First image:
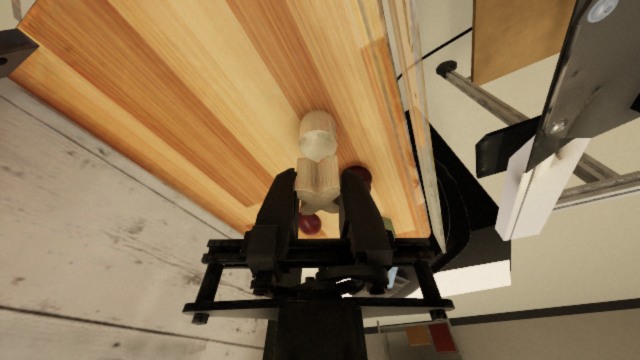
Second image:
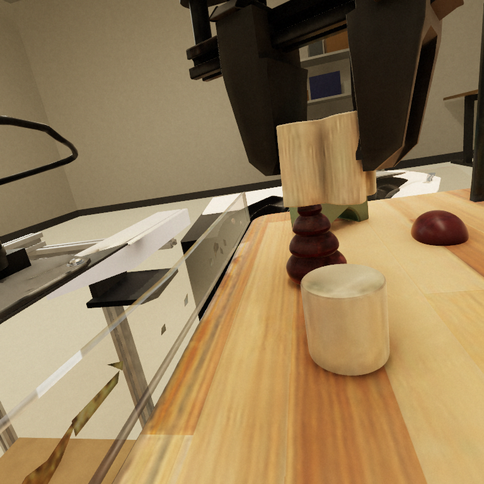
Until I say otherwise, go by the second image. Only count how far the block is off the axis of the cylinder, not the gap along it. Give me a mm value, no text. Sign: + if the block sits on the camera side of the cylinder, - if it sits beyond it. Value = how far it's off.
1
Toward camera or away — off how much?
1 mm toward the camera.
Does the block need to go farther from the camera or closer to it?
Farther from the camera, by 1 mm.
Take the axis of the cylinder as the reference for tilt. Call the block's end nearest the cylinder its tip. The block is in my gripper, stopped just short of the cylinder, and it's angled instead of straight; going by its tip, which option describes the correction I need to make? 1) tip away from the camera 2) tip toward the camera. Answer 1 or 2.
1
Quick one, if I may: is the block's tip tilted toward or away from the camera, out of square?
Toward
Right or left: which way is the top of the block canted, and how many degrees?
Right, 2 degrees
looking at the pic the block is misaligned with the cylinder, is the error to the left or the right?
to the left
